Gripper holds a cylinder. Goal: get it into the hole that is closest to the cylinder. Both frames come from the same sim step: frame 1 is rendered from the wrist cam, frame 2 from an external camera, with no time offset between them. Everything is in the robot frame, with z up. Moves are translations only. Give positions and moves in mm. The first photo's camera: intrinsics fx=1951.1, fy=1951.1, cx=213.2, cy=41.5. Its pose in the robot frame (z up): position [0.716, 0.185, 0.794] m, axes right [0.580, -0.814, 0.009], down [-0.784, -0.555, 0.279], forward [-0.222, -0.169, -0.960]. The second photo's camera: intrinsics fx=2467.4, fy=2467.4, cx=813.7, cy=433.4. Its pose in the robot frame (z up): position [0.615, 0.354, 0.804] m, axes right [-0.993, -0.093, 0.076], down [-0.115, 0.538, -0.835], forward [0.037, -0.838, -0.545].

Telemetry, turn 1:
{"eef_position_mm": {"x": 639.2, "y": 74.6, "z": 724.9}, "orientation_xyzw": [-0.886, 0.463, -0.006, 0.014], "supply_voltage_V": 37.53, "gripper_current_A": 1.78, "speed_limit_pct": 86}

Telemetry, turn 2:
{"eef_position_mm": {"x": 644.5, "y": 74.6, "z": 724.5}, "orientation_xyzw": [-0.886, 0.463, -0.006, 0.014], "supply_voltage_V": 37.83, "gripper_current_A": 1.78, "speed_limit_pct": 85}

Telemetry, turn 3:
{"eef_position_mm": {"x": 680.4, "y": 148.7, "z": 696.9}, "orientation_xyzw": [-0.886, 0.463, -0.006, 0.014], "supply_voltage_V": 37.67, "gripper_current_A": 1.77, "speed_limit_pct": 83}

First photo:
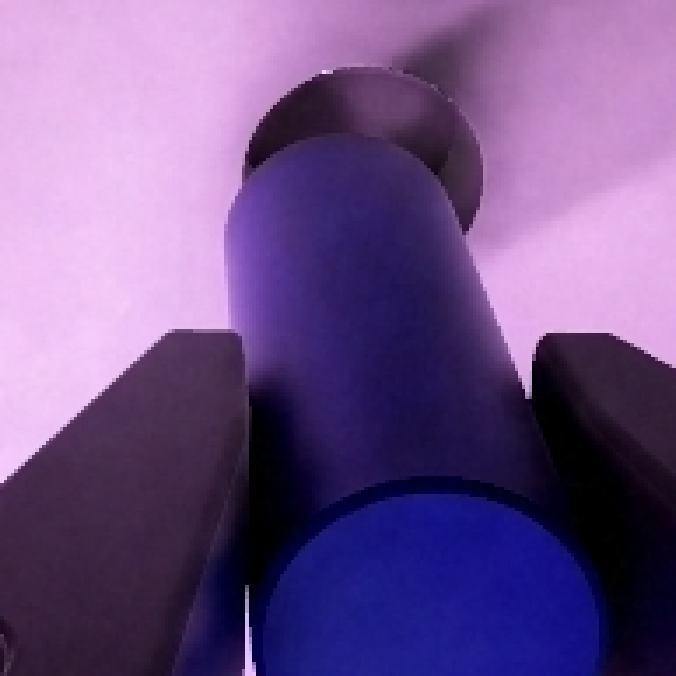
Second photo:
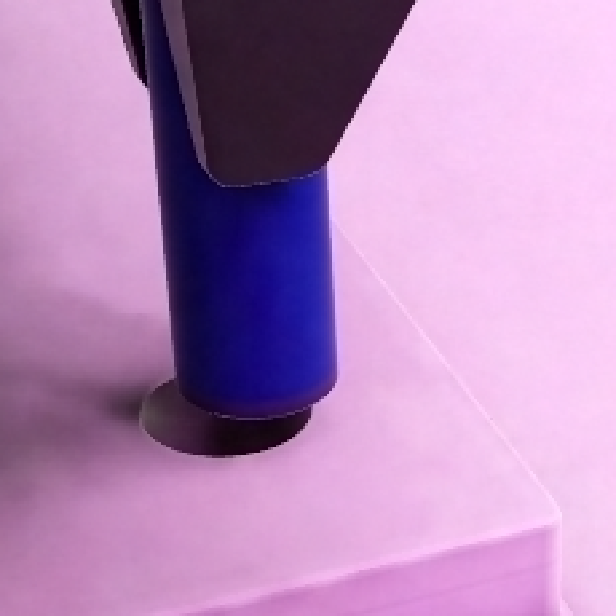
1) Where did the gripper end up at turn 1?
{"x": 639.2, "y": 74.6, "z": 724.9}

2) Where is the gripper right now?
{"x": 680.4, "y": 148.7, "z": 696.9}

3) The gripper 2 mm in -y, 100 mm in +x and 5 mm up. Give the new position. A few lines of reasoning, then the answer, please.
Now at {"x": 680.4, "y": 148.7, "z": 696.9}
Move by {"x": 100.0, "y": -2.0, "z": 5.0}
x: 680.4 + 100.0 = 780.4
y: 148.7 - 2.0 = 146.7
z: 696.9 + 5.0 = 701.9
Answer: {"x": 780.4, "y": 146.7, "z": 701.9}
